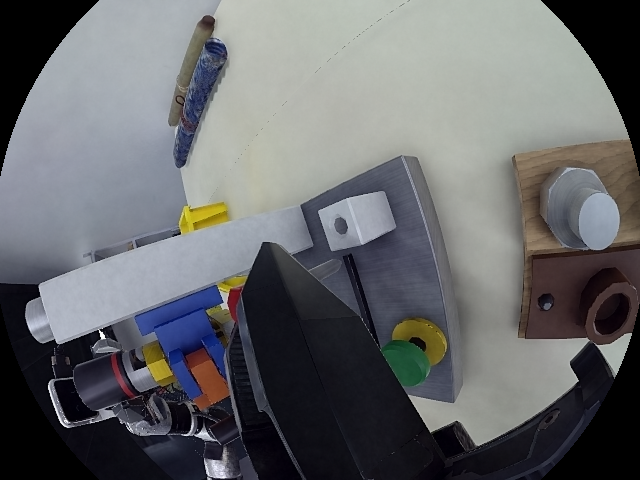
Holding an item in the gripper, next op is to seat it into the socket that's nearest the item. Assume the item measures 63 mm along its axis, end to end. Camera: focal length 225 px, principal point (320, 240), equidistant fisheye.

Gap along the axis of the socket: 0.0046 m
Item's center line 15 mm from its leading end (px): (323, 270)
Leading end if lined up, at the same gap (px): (332, 228)
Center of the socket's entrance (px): (338, 226)
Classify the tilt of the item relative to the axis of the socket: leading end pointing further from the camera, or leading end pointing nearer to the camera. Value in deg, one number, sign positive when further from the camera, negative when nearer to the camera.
14
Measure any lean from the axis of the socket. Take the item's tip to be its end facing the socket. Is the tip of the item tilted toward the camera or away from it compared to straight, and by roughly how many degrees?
Away from the camera, 14°
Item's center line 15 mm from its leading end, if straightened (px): (319, 273)
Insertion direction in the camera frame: [0.71, -0.27, 0.65]
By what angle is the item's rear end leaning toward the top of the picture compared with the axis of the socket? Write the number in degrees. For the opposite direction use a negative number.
1
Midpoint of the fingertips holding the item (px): (262, 275)
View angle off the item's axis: 33°
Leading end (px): (339, 262)
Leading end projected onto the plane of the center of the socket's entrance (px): (345, 259)
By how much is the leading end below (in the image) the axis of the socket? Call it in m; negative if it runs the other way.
0.0172
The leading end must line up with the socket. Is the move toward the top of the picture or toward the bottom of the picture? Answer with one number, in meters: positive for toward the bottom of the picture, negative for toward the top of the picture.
-0.0172
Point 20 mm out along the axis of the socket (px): (309, 236)
